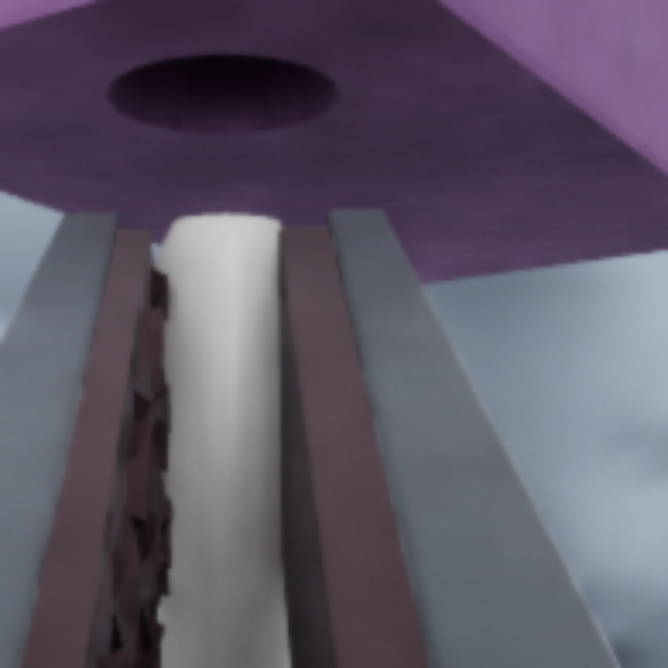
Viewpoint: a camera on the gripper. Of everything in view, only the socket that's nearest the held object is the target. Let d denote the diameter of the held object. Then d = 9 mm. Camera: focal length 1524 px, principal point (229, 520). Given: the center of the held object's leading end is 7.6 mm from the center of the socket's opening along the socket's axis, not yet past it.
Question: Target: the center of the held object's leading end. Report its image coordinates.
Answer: (226, 214)

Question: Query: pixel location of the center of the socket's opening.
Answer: (222, 97)

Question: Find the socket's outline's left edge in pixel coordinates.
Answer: (105, 97)

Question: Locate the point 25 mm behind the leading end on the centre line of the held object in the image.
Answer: (226, 607)

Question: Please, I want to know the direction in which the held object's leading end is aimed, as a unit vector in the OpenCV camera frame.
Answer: [0.00, -1.00, -0.05]

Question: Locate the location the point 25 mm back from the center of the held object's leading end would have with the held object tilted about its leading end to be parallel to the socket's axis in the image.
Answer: (228, 609)

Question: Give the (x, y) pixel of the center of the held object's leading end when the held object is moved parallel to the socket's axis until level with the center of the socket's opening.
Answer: (226, 96)

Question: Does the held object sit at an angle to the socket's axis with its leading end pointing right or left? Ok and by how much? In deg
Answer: 0°

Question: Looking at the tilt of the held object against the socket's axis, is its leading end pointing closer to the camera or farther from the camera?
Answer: Closer

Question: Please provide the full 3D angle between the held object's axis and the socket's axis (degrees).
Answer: 7°
